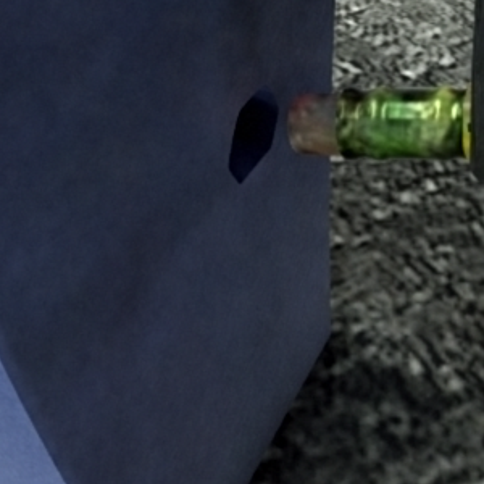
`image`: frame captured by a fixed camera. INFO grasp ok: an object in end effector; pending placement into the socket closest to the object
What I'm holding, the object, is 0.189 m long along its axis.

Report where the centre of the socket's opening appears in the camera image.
(254, 136)
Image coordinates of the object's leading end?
(296, 124)
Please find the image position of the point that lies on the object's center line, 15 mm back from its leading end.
(439, 123)
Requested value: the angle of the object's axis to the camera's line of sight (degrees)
68.2°
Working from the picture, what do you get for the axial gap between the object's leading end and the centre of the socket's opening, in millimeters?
4.1 mm
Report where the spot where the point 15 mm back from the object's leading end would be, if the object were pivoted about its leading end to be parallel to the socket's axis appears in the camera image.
(433, 166)
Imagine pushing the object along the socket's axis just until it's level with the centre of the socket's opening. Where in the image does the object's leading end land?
(261, 114)
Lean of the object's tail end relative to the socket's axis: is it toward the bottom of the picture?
No
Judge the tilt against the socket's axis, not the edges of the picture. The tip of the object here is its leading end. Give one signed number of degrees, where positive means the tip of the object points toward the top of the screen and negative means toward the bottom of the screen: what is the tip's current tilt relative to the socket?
-16.2
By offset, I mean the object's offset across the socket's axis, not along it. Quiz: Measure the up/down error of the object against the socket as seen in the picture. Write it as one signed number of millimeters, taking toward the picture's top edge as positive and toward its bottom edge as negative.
+2.4 mm
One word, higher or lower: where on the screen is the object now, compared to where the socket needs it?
higher
